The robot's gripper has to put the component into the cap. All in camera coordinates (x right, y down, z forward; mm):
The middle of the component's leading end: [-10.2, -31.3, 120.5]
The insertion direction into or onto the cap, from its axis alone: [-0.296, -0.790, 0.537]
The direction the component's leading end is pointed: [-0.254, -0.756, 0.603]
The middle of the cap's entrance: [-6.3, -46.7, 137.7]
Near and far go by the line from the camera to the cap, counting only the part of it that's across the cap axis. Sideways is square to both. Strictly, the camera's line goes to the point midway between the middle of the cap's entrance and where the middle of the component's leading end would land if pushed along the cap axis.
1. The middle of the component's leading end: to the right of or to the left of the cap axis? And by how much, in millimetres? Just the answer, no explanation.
Left, 8.5 mm
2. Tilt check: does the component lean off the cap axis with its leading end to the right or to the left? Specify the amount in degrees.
Right, 1.3°
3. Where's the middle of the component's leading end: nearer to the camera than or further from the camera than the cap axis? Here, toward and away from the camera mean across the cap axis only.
Nearer
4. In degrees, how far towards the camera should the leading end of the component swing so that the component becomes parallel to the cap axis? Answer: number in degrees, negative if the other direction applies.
4.7
